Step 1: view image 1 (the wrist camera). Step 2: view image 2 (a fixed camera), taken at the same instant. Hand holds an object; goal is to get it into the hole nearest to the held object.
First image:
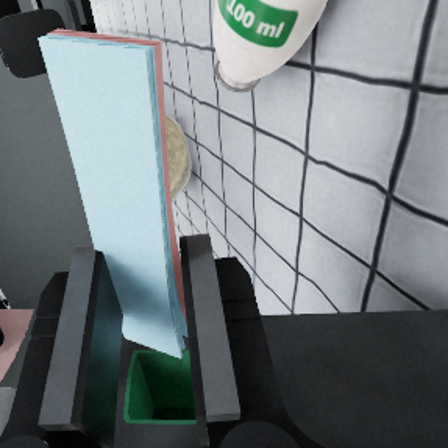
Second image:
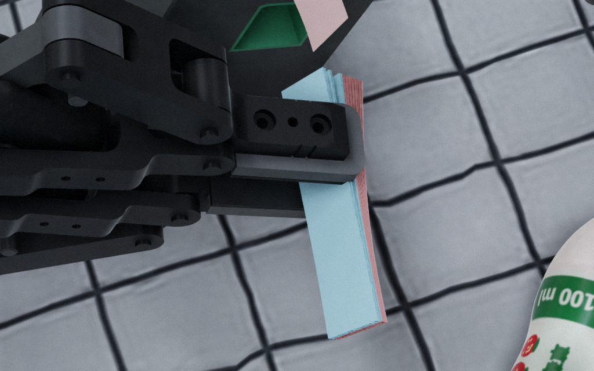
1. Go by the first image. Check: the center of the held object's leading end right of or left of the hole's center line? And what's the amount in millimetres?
Right, 2.0 mm
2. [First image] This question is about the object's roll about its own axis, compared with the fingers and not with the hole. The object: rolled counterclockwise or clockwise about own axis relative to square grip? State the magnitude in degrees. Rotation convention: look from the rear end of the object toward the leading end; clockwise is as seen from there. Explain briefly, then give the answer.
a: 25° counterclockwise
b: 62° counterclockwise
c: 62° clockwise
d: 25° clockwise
Across its leading end, its midline runs from (134, 314) to (191, 333)
Square in the fingers, that would run from (131, 326) to (193, 321)
So it's rolled about 25° clockwise
=> d
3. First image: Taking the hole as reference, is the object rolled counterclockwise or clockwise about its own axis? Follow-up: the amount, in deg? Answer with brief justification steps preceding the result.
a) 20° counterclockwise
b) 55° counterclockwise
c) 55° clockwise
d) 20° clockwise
Across its leading end, its midline runs from (134, 314) to (191, 333)
Matched to the hole, that would run from (131, 324) to (193, 323)
So it's rolled about 20° clockwise
=> d
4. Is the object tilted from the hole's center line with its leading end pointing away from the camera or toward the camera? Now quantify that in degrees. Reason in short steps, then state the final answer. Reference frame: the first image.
If it were straight, the object would be seen about 38° from end-on
It's seen about 29° from end-on
Its rear end leans 38 - 29 = 9° toward the camera, so its leading end points away from the camera
=> Away, 9°
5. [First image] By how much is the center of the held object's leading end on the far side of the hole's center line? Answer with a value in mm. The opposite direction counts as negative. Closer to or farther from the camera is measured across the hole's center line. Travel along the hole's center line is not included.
6.9
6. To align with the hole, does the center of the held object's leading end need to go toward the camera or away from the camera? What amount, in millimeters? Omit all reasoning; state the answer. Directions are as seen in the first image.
Toward, 6.9 mm
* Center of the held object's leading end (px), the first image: (162, 323)
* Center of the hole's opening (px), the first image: (169, 383)
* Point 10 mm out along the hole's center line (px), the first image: (164, 365)
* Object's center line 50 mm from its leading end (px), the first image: (131, 190)
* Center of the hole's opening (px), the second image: (281, 26)
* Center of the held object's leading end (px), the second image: (321, 85)
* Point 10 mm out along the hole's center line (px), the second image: (290, 56)
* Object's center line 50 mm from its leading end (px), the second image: (343, 244)
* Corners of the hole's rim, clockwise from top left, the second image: (263, 5), (329, 2), (297, 46), (233, 49)
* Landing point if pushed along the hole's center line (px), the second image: (303, 25)
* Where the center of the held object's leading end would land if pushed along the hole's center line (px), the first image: (170, 362)
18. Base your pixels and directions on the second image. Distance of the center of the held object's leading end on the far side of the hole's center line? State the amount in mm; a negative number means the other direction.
3.8
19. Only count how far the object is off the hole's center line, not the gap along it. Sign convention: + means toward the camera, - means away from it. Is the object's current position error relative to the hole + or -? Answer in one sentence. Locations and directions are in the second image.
The error is -.
